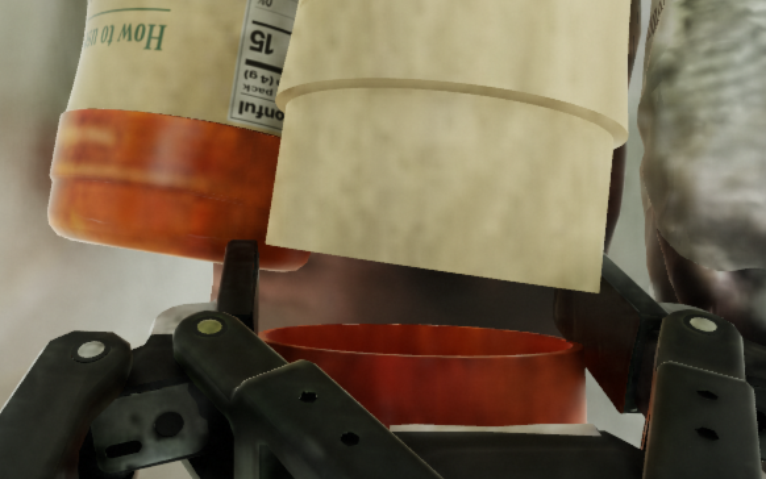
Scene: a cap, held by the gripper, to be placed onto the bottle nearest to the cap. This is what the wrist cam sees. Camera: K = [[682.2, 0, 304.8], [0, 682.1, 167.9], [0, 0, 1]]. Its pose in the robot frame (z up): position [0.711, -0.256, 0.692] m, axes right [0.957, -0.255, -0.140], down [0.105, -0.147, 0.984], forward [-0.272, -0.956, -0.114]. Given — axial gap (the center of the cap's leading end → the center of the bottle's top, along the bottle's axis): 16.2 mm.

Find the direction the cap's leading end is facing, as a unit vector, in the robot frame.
[-0.12, 0.00, -0.99]
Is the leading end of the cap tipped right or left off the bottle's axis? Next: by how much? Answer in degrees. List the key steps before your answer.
Leading end at (413, 336)
10 mm back along its center line: (413, 380)
If it were straight, that would be at (408, 379)
The difference has a component of 5.5 px right
At about 4.39 px/mm, that's 5.5 / 4.39 = 1.3 mm
Its rear end leans asin(1.3 / 10) = 7° that way, so its leading end points left
Answer: left, 7°
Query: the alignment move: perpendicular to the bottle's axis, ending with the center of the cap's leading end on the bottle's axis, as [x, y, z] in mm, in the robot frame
[2.5, 17.0, 0.0]
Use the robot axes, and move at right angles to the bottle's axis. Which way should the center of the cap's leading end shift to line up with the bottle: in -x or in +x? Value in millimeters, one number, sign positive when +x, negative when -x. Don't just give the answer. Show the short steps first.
Move right ≈ 1.0 mm, along [1.00, -0.09, 0.00]
Move away from the camera ≈ -17.2 mm, along [-0.09, -1.00, 0.00]
x: 1.0 × 1.0 + -17.2 × -0.09 = 2.5 mm
Answer: +2.5
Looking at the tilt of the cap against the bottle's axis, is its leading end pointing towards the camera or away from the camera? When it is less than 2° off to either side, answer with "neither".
neither
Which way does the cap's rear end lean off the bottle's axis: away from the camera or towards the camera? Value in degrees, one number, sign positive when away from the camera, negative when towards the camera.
0
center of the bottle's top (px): (426, 268)
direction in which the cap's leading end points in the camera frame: [0.02, -0.99, 0.14]
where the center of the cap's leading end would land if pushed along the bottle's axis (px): (421, 267)
